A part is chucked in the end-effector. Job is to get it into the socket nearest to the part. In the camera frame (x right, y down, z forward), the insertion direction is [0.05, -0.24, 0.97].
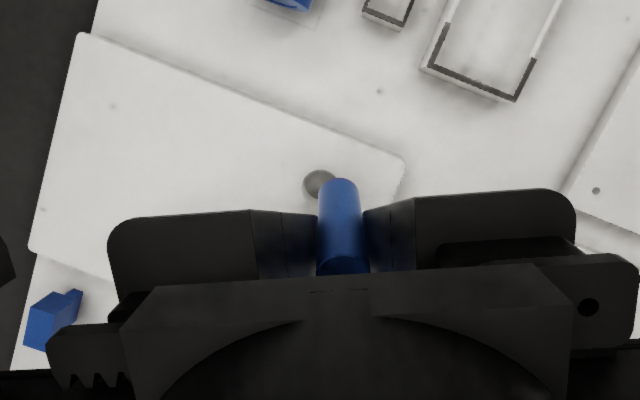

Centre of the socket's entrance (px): (320, 188)
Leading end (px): (338, 195)
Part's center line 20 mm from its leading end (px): (339, 222)
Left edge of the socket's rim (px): (301, 188)
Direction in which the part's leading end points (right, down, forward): [0.02, -0.48, 0.88]
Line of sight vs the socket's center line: 13°
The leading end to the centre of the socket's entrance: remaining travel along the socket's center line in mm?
Can't tell exactly from nearly end-on: roughly 13 to 33 mm. A look from the side would help.
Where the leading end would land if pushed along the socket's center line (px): (339, 184)
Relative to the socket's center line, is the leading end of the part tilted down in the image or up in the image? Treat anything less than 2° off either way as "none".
Up
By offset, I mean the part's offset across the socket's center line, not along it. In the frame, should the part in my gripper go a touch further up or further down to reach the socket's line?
down
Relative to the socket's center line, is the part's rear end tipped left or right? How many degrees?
2° right
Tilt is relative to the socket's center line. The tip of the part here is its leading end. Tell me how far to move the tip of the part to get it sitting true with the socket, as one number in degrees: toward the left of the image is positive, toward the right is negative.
-2°
